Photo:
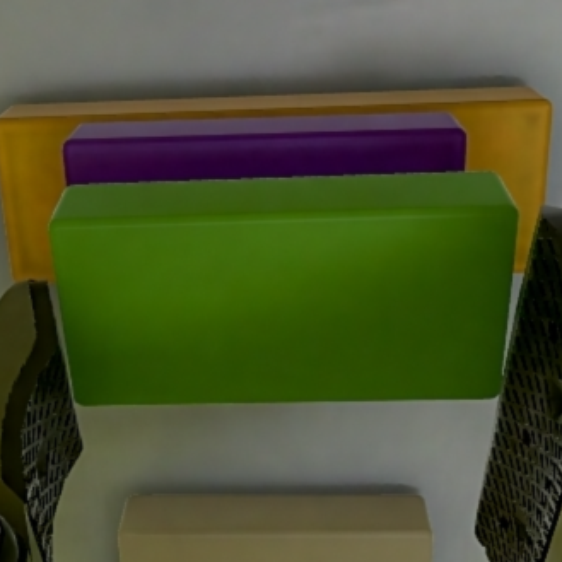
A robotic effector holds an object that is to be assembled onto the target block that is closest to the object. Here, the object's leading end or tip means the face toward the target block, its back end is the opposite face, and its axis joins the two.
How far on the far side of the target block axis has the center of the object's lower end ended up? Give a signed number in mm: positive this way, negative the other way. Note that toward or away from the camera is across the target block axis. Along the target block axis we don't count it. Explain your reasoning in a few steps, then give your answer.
Leading end at (280, 269), target block at (263, 230)
Gap along the axis ≈ 8.2 mm
Pushed straight on, it lands at (280, 250)
Its miss has a component of 20.0 px to the far side
Scale that way ≈ 6.21 px/mm
Offset = 20.0 / 6.21 = 3.2 mm
=> 3.2

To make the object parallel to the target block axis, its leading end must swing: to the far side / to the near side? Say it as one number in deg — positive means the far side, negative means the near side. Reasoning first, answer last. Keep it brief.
If it were straight, the object would be seen about 21° from end-on
It's seen about 28° from end-on
Its back end leans 28 - 21 = 7° to the far side, so its leading end points to the near side
=> 7

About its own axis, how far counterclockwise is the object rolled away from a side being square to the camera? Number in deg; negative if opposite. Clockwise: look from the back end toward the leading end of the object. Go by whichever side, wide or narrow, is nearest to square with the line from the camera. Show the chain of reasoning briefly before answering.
Across its leading end, its midline runs from (76, 275) to (490, 264)
Square to the camera, that would run from (76, 277) to (490, 262)
So it's rolled about 1° clockwise
=> -1

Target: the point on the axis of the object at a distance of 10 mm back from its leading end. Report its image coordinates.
(281, 305)

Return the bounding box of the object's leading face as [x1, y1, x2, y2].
[63, 167, 499, 359]

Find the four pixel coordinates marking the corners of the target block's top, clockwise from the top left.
(57, 138), (471, 126), (460, 317), (76, 322)

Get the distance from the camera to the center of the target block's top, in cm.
14.3 cm

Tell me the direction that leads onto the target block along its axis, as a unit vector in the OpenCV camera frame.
[0.06, -0.37, 0.93]

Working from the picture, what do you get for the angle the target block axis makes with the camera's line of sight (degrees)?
19

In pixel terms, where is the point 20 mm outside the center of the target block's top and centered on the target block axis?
(261, 279)

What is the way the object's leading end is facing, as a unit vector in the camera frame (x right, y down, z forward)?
[0.05, -0.47, 0.88]

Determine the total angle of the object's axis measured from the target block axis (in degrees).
7
